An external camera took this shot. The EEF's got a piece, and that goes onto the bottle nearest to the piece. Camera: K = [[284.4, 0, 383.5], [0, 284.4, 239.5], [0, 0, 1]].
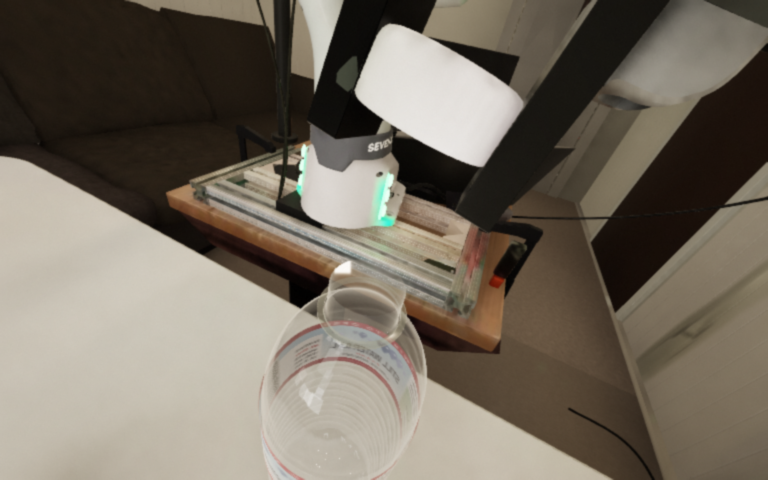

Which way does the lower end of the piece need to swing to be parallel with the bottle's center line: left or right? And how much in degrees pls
right, 14 degrees
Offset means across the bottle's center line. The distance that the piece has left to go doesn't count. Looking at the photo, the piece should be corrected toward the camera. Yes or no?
No
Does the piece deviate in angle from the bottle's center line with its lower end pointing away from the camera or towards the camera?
towards
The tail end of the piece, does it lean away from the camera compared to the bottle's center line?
yes
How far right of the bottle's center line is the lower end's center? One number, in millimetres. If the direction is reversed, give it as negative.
4
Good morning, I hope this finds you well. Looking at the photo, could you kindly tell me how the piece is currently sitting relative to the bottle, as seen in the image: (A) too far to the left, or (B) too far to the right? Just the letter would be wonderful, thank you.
B
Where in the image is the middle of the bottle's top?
(368, 284)
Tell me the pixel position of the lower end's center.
(422, 128)
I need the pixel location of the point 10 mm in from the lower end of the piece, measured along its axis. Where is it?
(451, 73)
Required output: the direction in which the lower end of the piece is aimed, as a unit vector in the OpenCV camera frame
[-0.43, 0.76, 0.49]
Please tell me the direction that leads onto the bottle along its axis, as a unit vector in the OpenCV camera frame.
[-0.19, 0.80, 0.57]
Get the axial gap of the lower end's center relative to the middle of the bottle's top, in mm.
46 mm
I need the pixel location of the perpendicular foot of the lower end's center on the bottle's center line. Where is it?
(405, 121)
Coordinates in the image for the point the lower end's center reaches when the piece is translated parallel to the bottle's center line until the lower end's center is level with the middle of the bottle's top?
(378, 294)
